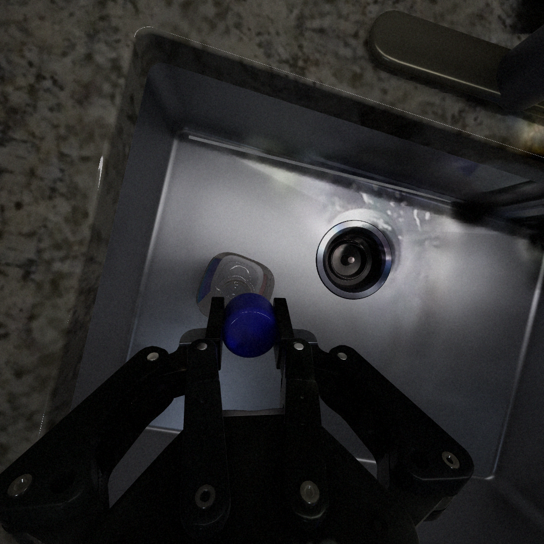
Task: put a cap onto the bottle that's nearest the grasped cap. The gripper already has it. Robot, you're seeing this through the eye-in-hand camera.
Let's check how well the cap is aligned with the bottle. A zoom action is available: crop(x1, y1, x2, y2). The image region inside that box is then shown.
crop(180, 260, 290, 370)
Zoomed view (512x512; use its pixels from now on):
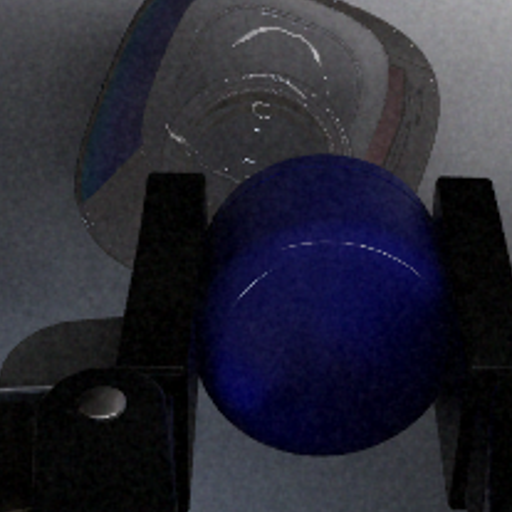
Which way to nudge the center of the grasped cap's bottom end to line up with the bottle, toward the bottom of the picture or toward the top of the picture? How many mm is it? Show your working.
Leading end at (321, 264), bottle at (255, 183)
Gap along the axis ≈ 30.6 mm
Pushed straight on, it lands at (315, 224)
Its miss has a component of 41.9 px toward the bottom of the picture
Scale that way ≈ 6.45 px/mm
Offset = 41.9 / 6.45 = 6.5 mm
Final answer: up, 6.5 mm
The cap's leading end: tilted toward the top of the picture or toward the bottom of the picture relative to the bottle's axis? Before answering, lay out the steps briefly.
Leading end at (321, 264)
20 mm back along its center line: (327, 343)
If it were straight, that would be at (327, 300)
The difference has a component of 45.1 px toward the bottom of the picture
At about 8.63 px/mm, that's 45.1 / 8.63 = 5.2 mm
Its tail end leans asin(5.2 / 20) = 15° that way, so its leading end points toward the top of the picture
Final answer: up
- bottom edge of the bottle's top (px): (256, 265)
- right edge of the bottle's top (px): (338, 181)
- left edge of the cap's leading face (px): (200, 267)
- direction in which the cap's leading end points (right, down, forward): [-0.11, -0.30, 0.95]
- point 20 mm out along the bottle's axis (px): (252, 203)
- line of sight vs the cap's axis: 27°
